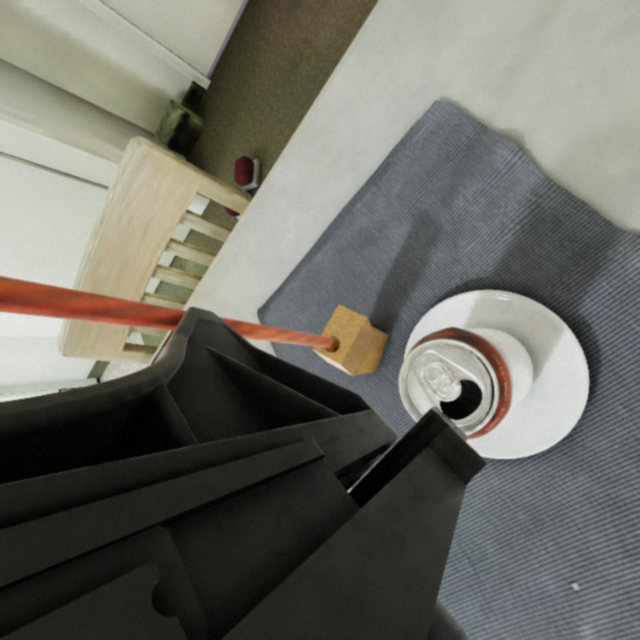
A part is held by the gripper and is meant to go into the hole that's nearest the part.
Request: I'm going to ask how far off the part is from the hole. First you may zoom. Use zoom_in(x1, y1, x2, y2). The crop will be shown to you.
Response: zoom_in(280, 280, 380, 380)
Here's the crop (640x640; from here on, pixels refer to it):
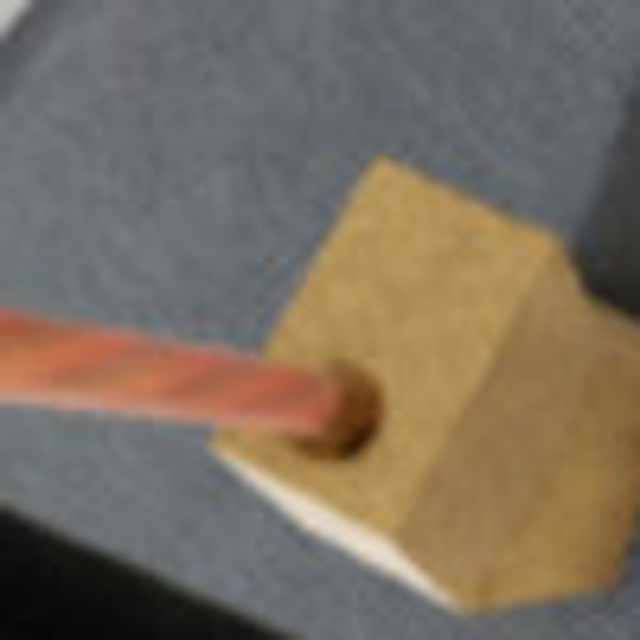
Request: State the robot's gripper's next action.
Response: Swing the part's back end 8° right and 11° toward the top of the picture, pivoting on its leading end. Move the part 2.9 mm toward the top of the picture. Then guide it straight in.
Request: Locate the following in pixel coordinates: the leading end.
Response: (308, 399)
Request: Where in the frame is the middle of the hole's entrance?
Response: (330, 410)
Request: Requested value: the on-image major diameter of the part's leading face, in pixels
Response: 67 px
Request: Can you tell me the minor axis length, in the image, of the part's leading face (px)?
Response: 62 px
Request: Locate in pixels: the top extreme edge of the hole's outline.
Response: (330, 358)
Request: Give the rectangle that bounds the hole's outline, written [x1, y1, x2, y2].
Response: [278, 358, 383, 462]
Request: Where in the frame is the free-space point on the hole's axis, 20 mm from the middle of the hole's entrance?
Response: (291, 367)
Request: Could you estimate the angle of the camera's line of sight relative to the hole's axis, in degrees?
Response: 20°
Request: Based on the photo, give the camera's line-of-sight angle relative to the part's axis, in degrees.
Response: 22°
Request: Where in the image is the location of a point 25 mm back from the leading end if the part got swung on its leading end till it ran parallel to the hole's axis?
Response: (252, 340)
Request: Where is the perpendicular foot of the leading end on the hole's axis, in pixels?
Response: (300, 377)
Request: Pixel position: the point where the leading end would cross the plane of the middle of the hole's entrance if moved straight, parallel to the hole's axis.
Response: (338, 431)
